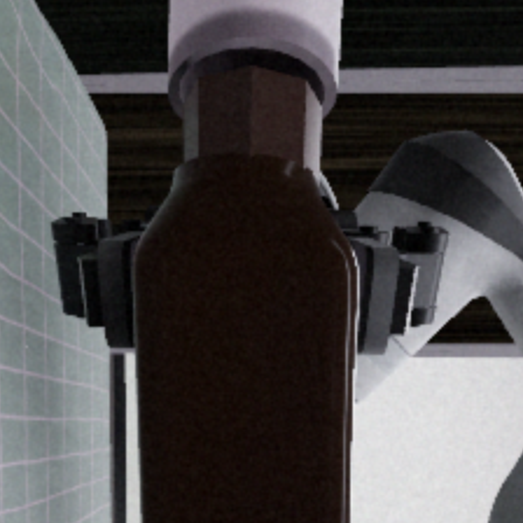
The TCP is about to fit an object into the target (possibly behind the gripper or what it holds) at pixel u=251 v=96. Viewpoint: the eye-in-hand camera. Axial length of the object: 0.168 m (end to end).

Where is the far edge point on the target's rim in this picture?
[251, 133]
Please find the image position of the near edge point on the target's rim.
[252, 47]
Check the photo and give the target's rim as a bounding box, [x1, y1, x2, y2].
[178, 47, 325, 133]
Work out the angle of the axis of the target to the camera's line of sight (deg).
62.0°
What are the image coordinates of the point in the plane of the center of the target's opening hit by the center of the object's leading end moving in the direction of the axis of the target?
[252, 95]
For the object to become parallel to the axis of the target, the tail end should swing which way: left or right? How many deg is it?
Left, 0.6°
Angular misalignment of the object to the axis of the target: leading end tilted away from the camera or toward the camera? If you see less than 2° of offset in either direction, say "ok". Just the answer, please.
Toward
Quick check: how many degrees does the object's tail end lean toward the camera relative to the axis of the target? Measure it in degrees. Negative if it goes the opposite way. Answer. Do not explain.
-2.6
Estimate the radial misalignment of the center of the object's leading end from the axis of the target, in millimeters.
0.3 mm
